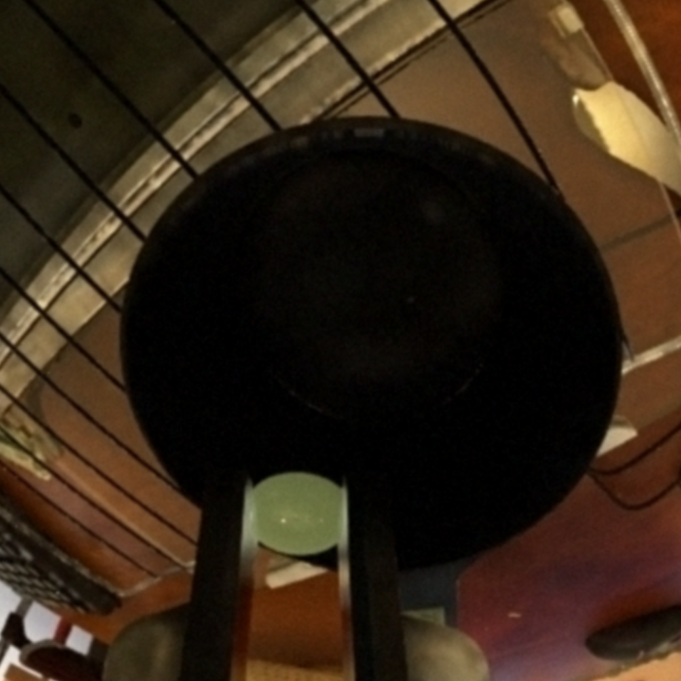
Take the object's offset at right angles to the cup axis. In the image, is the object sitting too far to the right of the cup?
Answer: No
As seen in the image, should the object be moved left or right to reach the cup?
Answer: Right
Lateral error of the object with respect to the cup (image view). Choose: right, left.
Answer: Left
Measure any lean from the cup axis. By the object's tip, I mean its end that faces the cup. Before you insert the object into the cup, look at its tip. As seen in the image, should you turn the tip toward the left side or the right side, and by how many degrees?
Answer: The right side, 5 degrees
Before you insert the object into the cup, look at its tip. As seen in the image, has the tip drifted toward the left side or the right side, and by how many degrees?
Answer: The left side, 5 degrees
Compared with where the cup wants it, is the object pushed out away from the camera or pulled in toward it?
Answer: Pushed out
